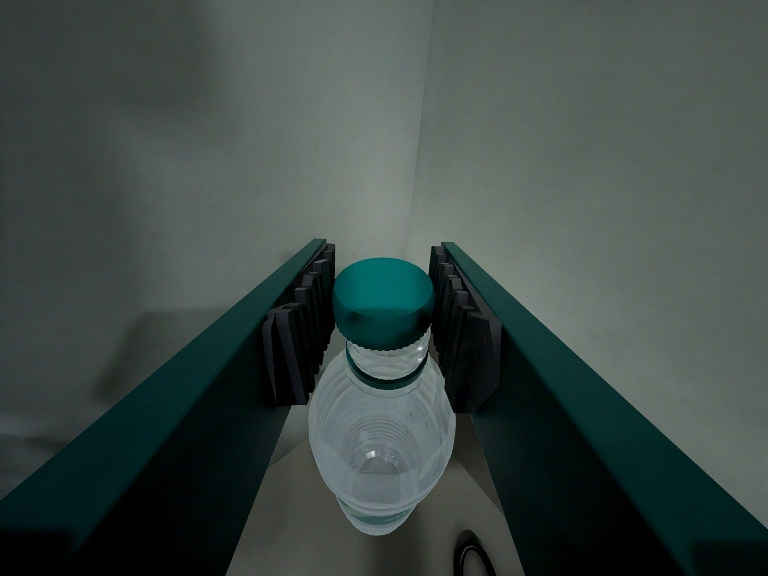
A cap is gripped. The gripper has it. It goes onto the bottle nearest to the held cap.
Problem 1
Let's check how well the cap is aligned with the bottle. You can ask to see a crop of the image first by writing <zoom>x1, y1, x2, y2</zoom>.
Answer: <zoom>310, 230, 490, 410</zoom>
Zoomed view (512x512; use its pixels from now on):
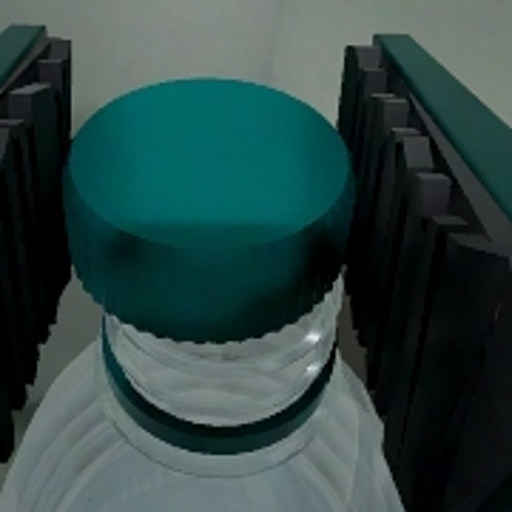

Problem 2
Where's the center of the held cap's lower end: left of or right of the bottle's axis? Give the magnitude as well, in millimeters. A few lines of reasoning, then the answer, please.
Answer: Leading end at (207, 231), bottle at (223, 266)
Gap along the axis ≈ 2.9 mm
Pushed straight on, it lands at (206, 248)
Its miss has a component of 17.8 px left
Scale that way ≈ 8.45 px/mm
Offset = 17.8 / 8.45 = 2.1 mm
Final answer: 2.1 mm left

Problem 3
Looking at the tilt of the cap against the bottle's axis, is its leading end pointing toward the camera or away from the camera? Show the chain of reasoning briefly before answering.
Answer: Leading end at (207, 231)
10 mm back along its center line: (208, 164)
If it were straight, that would be at (210, 167)
The difference has a component of 2.8 px away from the camera
At about 6.14 px/mm, that's 2.8 / 6.14 = 0.5 mm
Its rear end leans asin(0.5 / 10) = 3° that way, so its leading end points toward the camera
Final answer: toward

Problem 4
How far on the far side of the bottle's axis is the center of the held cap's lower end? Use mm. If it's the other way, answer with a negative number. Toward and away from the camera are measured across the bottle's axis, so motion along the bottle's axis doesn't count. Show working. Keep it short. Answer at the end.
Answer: Leading end at (207, 231), bottle at (223, 266)
Gap along the axis ≈ 2.9 mm
Pushed straight on, it lands at (206, 248)
Its miss has a component of 17.9 px away from the camera
Scale that way ≈ 6.44 px/mm
Offset = 17.9 / 6.44 = 2.8 mm
Final answer: 2.8
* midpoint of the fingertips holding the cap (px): (207, 128)
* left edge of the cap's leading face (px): (71, 225)
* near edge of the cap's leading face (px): (199, 345)
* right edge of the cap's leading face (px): (344, 237)
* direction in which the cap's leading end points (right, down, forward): [-0.02, 0.78, 0.62]
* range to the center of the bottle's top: 7.9 cm
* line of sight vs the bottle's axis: 40°
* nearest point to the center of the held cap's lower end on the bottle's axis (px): (224, 250)
